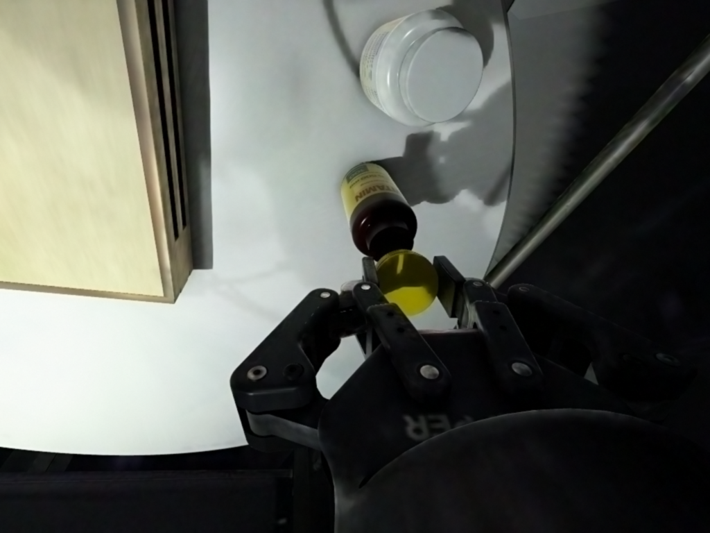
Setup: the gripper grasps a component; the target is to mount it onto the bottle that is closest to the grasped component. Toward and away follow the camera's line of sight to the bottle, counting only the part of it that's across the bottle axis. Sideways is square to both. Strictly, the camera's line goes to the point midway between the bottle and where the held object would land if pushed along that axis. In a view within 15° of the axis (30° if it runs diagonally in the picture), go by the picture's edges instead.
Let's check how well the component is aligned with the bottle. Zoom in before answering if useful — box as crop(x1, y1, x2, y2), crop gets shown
crop(320, 190, 460, 330)
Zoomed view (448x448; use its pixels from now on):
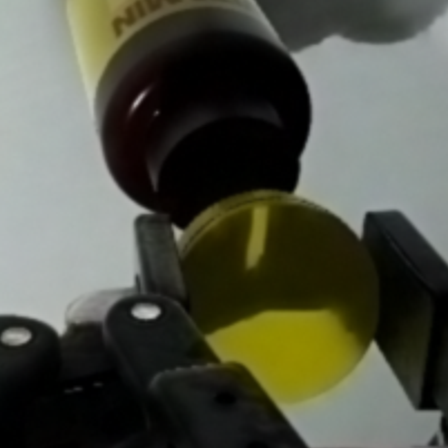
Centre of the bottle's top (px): (228, 180)
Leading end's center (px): (262, 288)
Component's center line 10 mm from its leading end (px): (272, 301)
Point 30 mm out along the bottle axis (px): (266, 267)
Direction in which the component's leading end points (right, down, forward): [-0.02, -0.19, 0.98]
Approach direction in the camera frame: [-0.14, -0.61, 0.78]
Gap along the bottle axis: 26.9 mm
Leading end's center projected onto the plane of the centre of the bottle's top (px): (229, 211)
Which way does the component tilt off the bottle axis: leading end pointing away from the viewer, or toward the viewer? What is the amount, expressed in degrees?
Away, 28°
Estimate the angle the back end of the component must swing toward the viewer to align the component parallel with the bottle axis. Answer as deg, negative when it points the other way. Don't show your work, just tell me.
-28
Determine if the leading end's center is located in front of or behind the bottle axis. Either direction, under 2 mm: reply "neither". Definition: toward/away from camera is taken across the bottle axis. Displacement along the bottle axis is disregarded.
Behind
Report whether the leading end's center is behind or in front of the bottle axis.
Behind
